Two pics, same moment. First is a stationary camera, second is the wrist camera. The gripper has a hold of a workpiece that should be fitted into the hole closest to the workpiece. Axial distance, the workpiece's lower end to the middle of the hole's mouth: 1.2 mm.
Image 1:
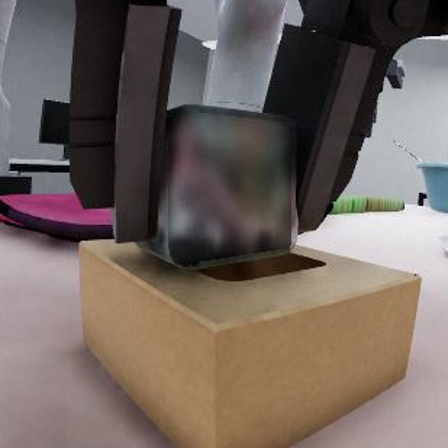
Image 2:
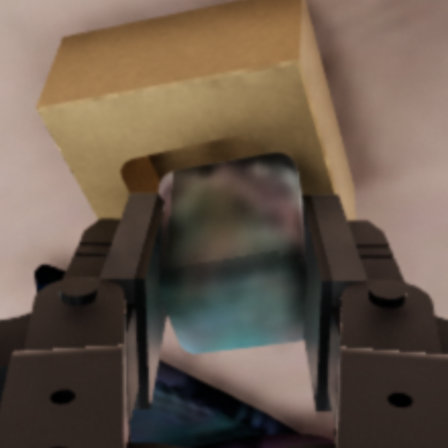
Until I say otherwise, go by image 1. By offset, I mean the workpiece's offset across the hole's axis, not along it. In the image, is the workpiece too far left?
Yes

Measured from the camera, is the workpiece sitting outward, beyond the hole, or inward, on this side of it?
Inward

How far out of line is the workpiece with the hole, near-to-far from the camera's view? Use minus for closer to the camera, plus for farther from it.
-4 mm

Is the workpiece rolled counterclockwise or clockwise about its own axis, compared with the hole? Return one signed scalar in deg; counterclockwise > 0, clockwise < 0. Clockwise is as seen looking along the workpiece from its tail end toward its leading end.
-5.3

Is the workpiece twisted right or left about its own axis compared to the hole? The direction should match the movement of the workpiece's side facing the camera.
Left

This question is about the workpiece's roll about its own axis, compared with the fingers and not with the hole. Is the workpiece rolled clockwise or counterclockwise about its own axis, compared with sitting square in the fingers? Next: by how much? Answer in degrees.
Counterclockwise, 10.7°
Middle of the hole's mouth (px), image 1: [237, 256]
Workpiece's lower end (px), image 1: [211, 252]
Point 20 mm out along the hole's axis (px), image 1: [246, 154]
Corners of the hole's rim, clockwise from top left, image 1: [142, 246], [246, 240], [340, 265], [224, 283]
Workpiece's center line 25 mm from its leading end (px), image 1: [213, 117]
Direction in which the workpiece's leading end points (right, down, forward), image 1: [-0.03, 0.99, 0.14]
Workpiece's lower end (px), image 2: [236, 202]
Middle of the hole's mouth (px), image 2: [205, 201]
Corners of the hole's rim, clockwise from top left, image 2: [110, 156], [255, 132], [293, 242], [162, 259]
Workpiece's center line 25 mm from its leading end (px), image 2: [235, 309]
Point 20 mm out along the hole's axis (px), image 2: [194, 282]
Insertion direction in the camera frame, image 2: [0.08, -0.69, 0.72]
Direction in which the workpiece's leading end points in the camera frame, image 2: [0.01, -0.71, 0.71]
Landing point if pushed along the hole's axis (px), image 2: [236, 197]
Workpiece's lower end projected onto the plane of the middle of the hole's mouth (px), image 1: [211, 258]
